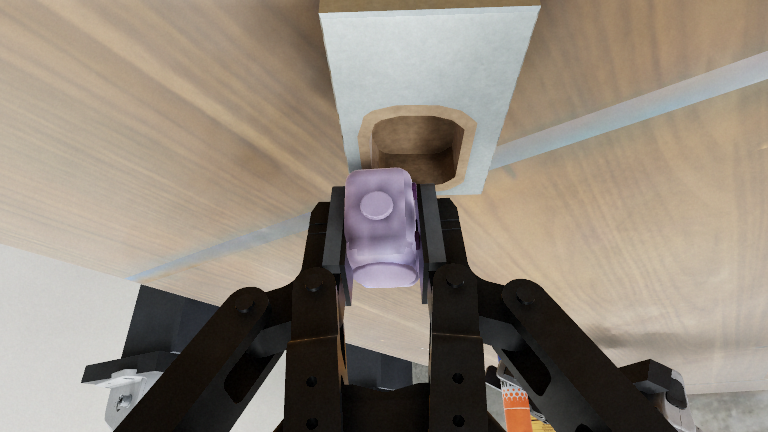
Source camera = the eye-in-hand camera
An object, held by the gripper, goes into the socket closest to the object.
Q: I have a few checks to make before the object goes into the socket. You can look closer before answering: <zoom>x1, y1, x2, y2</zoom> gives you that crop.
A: <zoom>300, 10, 590, 300</zoom>
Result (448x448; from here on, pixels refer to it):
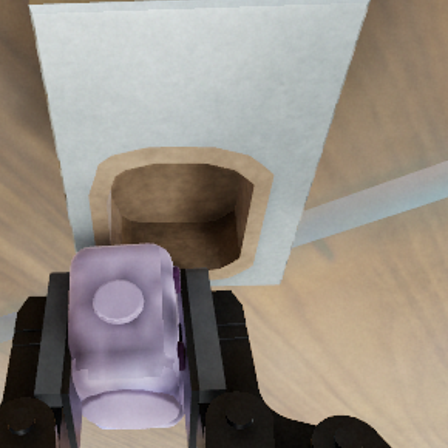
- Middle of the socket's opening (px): (177, 223)
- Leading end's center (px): (127, 277)
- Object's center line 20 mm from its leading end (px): (128, 353)
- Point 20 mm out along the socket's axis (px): (181, 303)
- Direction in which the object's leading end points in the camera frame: [-0.01, -0.87, 0.50]
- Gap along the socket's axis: 4.0 mm
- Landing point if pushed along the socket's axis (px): (127, 263)
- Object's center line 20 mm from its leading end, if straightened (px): (128, 354)
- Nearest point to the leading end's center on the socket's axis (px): (178, 238)
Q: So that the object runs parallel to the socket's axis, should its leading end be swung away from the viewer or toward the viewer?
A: Toward
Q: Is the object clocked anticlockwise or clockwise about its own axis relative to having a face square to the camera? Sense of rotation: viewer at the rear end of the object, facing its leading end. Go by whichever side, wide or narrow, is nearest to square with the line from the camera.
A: Anticlockwise
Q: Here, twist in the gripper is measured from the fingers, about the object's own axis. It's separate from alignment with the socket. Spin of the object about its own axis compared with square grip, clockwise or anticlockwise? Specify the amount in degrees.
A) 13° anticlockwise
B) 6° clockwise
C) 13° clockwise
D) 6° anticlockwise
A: D
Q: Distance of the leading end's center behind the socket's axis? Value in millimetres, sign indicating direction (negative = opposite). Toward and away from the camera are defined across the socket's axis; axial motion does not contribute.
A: 15.3
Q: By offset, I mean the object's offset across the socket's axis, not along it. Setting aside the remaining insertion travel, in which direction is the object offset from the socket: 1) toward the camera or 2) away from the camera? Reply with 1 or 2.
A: 2
